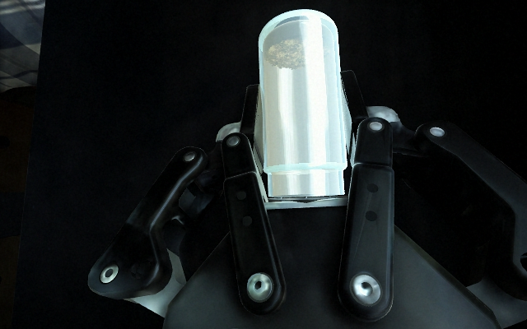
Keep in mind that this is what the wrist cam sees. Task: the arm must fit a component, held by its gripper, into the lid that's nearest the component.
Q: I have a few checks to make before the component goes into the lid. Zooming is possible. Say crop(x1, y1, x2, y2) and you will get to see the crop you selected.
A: crop(180, 0, 410, 230)
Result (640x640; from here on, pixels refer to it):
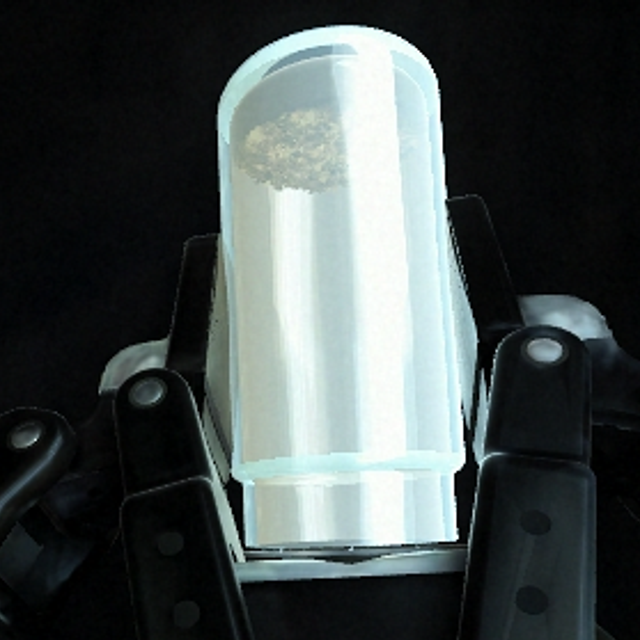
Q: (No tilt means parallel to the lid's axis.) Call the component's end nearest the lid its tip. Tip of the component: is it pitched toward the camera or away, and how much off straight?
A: Away, 2°
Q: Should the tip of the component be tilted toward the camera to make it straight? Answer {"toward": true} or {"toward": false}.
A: {"toward": true}
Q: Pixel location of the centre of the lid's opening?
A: (359, 548)
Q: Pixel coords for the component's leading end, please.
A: (348, 543)
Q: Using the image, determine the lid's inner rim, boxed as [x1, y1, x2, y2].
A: [248, 544, 476, 553]
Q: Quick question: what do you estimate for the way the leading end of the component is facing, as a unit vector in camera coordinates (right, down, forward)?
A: [0.04, 0.99, -0.09]
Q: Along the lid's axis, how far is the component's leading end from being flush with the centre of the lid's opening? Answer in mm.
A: 1.1 mm
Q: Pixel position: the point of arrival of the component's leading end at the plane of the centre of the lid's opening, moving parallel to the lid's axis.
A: (349, 548)
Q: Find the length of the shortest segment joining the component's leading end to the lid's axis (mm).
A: 2.5
